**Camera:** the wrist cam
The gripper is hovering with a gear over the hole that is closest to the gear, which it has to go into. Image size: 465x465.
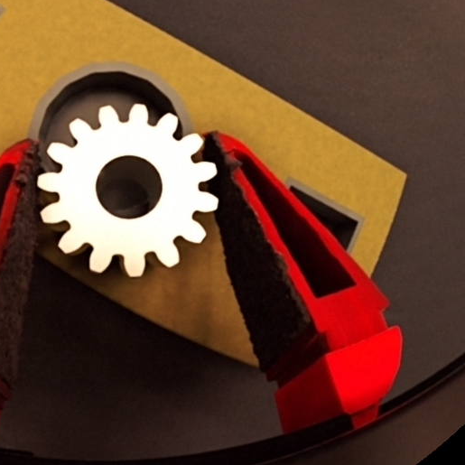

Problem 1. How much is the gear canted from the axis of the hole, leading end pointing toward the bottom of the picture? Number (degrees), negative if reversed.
8.6

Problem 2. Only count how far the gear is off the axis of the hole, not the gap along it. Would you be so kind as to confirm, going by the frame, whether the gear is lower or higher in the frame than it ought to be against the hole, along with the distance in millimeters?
Lower, 20.0 mm

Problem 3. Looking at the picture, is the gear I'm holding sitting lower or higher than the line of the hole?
lower
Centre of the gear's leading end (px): (123, 203)
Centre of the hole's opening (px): (111, 139)
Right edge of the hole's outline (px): (183, 136)
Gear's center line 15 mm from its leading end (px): (126, 194)

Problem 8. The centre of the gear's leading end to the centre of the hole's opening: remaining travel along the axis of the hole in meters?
Hard to tell when looking along the axis: probably 0.0000 to 0.0120 m. A side view would help.
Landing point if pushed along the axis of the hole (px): (122, 203)
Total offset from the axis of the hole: 0.0203 m
